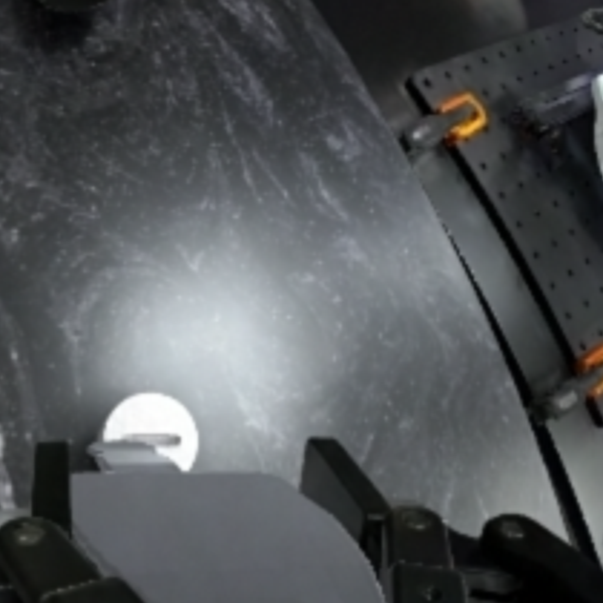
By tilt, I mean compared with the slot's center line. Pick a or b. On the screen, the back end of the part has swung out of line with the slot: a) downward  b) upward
a

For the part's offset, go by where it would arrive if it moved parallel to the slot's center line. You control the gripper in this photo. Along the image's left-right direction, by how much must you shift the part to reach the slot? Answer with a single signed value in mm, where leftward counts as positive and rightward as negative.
-15 mm
